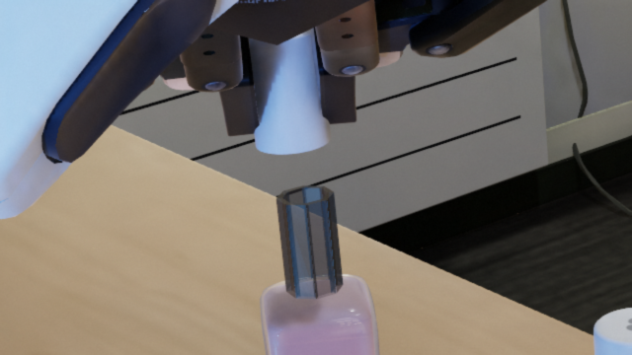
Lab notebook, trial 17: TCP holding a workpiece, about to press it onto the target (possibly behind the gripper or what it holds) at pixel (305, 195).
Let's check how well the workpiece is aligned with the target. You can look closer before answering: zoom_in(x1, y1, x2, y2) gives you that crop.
zoom_in(170, 0, 390, 220)
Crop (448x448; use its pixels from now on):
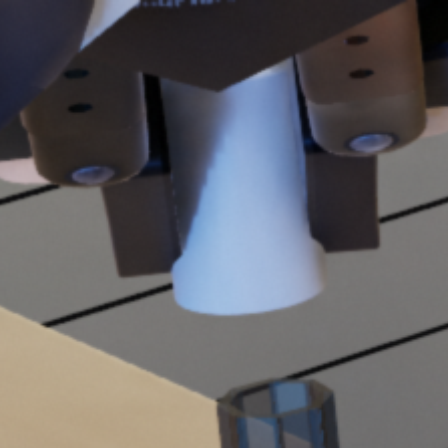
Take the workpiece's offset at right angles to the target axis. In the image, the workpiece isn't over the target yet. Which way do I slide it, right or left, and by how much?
Right, 1.4 mm
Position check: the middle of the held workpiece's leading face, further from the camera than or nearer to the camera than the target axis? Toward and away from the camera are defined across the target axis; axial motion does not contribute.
further
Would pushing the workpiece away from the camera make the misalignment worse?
Yes
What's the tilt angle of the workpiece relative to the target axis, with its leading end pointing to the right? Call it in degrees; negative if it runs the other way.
0.3
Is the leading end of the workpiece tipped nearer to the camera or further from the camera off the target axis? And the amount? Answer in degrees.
nearer, 1.3 deg
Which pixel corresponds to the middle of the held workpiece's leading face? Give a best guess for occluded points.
(251, 290)
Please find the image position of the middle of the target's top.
(275, 397)
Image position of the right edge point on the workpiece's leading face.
(328, 281)
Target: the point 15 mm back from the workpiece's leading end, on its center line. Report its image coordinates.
(237, 165)
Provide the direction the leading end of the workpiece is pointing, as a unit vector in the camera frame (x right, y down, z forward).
[0.11, 0.94, 0.32]
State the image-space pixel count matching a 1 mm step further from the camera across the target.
3.0
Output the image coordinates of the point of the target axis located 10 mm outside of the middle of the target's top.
(266, 316)
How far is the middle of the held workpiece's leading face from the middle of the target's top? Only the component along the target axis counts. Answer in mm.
12.6 mm
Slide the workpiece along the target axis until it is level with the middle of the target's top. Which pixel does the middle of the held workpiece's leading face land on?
(262, 392)
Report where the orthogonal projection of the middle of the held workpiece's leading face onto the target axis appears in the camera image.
(264, 295)
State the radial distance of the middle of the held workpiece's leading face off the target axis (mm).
2.5 mm
